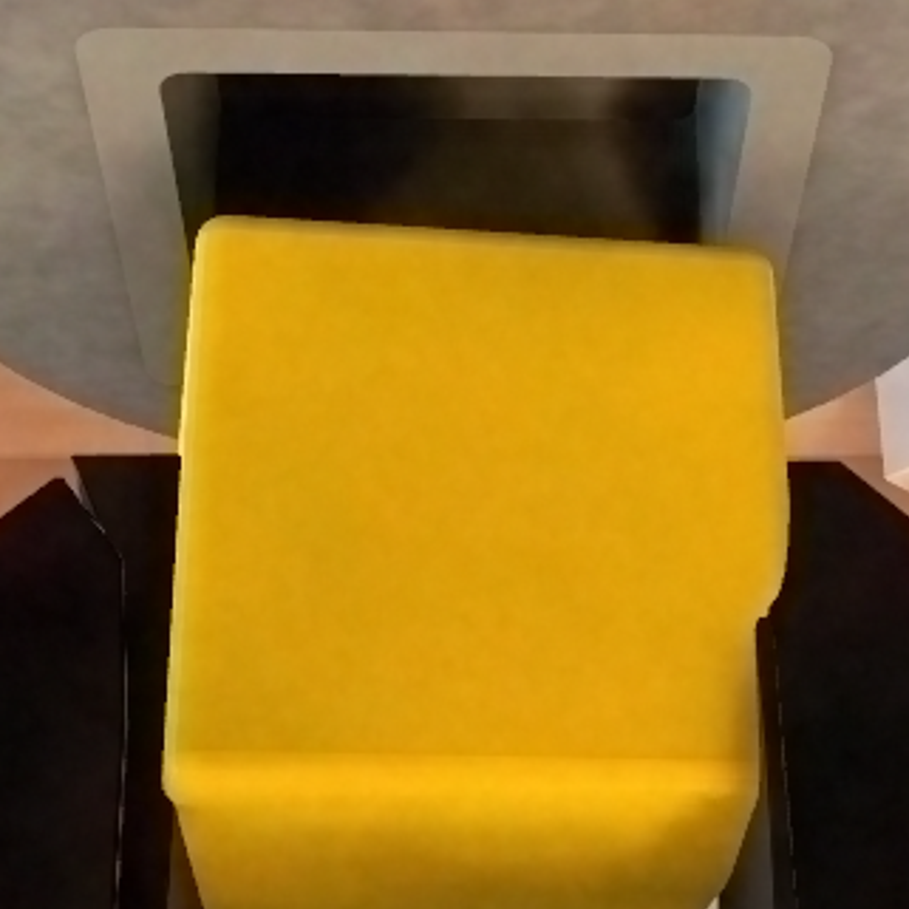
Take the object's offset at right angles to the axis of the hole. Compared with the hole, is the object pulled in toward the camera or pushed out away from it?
Pushed out

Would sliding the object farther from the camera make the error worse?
Yes

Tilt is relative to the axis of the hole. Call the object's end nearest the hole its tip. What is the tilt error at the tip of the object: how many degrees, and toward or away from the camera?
2° toward the camera

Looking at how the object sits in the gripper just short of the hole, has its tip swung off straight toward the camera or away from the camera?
Its tip has swung 2° toward the camera.

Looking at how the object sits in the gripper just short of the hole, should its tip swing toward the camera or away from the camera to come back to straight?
Its tip should swing 2° away from the camera.

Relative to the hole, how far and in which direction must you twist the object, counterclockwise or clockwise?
Twist it 7° counterclockwise.

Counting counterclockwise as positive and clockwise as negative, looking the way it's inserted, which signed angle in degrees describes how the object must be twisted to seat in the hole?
7°

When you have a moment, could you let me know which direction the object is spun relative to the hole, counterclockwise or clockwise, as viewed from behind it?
Clockwise
